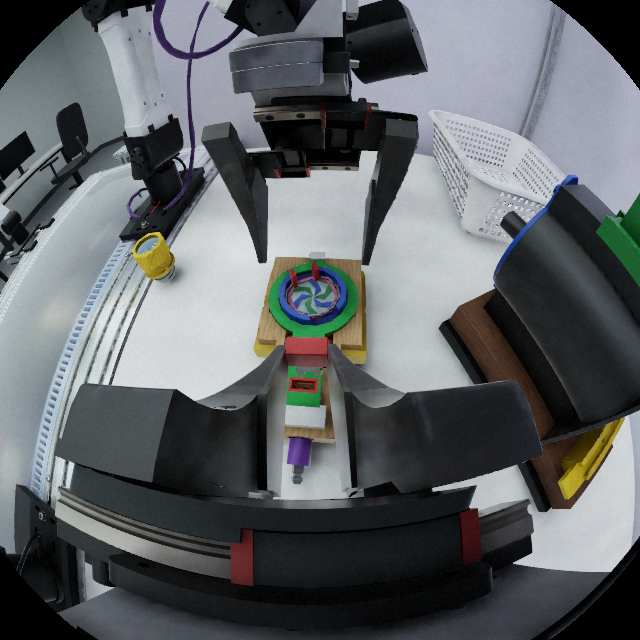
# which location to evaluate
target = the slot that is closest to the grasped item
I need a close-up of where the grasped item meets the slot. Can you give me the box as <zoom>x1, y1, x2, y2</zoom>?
<zoom>250, 320, 350, 420</zoom>
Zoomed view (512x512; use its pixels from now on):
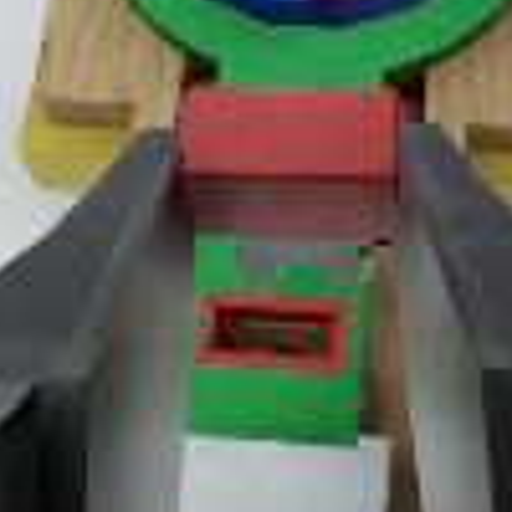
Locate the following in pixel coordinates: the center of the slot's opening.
(273, 332)
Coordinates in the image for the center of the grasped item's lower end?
(306, 274)
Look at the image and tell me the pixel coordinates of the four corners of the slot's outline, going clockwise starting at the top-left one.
(219, 308), (332, 316), (329, 356), (214, 348)
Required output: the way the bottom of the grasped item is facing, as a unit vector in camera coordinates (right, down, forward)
[0.00, 0.45, 0.89]
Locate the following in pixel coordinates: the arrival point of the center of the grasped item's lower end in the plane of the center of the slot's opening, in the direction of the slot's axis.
(316, 339)
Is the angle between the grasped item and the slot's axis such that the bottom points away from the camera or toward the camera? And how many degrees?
away, 4 deg
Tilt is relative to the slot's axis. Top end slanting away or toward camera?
toward
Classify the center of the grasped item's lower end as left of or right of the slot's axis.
right
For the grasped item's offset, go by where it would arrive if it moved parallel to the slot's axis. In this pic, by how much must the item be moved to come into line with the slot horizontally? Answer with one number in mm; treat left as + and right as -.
+6.2 mm
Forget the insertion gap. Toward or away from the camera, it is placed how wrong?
Too much toward the camera
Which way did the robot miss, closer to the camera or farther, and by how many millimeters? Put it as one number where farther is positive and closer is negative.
-2.5 mm
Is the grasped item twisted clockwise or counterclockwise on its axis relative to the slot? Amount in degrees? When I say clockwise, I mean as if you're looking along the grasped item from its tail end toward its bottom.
counterclockwise, 3 deg
